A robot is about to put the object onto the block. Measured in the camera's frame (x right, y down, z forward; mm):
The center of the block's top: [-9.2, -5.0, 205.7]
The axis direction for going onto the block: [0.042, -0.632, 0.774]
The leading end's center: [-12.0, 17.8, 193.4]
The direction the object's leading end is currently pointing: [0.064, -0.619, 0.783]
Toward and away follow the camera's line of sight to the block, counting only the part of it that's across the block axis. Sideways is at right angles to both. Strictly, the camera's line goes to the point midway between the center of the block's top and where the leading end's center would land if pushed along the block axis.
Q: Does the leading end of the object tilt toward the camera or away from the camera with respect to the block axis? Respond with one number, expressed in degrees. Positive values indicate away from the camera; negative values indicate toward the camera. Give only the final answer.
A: 1

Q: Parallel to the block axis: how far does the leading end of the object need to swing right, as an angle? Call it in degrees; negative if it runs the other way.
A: -1

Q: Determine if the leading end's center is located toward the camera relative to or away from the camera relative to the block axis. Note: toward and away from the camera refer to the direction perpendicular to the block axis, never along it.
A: Away

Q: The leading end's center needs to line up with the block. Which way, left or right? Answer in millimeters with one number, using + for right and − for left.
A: 0.5
